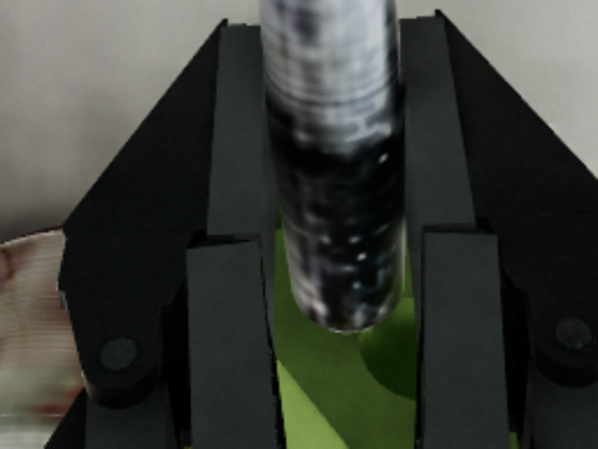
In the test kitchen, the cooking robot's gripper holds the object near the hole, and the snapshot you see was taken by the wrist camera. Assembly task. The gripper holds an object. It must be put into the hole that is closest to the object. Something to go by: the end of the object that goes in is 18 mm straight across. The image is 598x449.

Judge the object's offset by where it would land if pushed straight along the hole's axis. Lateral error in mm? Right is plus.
-12.0 mm
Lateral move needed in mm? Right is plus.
12.0 mm
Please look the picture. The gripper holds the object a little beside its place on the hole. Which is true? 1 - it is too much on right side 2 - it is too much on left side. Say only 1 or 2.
2
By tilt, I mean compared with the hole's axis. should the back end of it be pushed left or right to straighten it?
right
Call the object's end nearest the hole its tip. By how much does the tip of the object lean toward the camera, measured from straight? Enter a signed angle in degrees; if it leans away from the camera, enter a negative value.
-2°
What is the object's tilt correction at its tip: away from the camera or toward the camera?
The tip needs 2° toward the camera.
